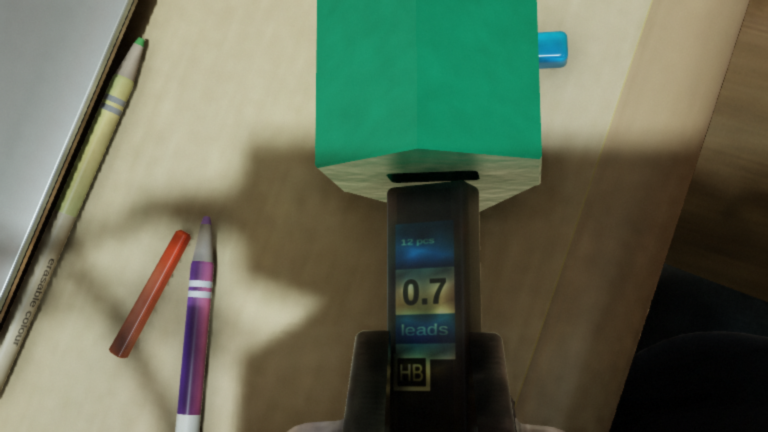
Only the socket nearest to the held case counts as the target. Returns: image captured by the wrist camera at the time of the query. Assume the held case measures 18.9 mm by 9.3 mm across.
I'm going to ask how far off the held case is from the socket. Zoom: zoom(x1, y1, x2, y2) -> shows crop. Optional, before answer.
zoom(230, 32, 630, 432)
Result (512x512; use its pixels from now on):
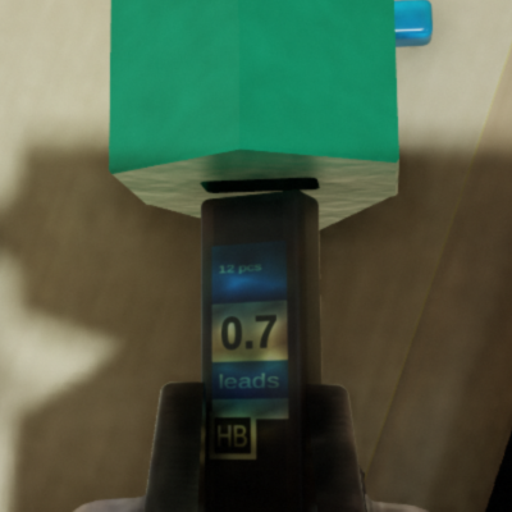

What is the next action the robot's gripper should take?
Turn the held case 17° clockwise, as seen from its back end. Then push it straight in.

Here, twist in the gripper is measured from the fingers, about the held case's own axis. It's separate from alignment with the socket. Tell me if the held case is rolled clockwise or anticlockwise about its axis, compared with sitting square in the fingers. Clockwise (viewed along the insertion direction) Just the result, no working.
anticlockwise

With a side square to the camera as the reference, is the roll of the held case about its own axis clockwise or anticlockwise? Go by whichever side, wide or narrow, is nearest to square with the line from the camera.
anticlockwise

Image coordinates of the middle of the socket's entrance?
(260,185)

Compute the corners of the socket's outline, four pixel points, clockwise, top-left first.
(198,181), (316,177), (320,189), (208,193)

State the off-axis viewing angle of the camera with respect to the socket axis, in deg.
78°

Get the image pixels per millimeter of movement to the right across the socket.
5.9

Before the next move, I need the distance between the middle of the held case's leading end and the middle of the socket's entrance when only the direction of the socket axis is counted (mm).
2.2 mm

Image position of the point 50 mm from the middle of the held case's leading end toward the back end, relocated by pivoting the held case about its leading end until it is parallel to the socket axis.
(262,498)

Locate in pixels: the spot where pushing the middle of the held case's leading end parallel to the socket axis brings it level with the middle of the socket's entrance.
(259,185)
